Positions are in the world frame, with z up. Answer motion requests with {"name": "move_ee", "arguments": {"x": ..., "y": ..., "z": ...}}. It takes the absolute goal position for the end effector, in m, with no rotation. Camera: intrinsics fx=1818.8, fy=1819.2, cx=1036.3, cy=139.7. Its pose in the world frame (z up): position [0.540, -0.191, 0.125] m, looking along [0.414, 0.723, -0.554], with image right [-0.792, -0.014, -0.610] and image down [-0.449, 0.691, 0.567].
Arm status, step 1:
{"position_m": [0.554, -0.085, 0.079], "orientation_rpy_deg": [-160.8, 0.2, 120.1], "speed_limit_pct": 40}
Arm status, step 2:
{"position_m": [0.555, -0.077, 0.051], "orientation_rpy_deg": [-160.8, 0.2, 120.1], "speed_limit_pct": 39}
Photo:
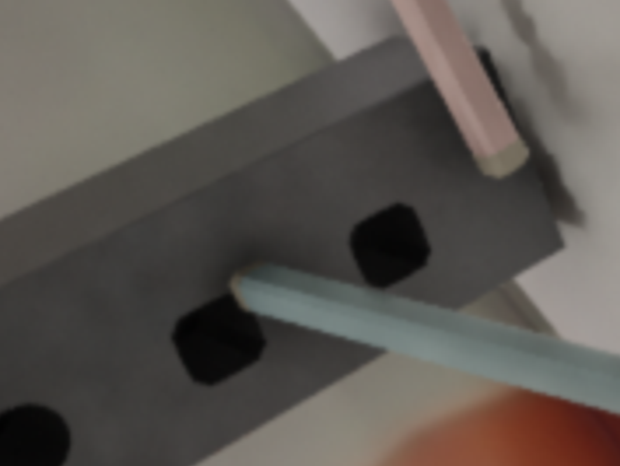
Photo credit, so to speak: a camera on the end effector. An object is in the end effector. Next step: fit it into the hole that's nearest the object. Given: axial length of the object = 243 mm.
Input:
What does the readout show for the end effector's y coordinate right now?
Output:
-0.077
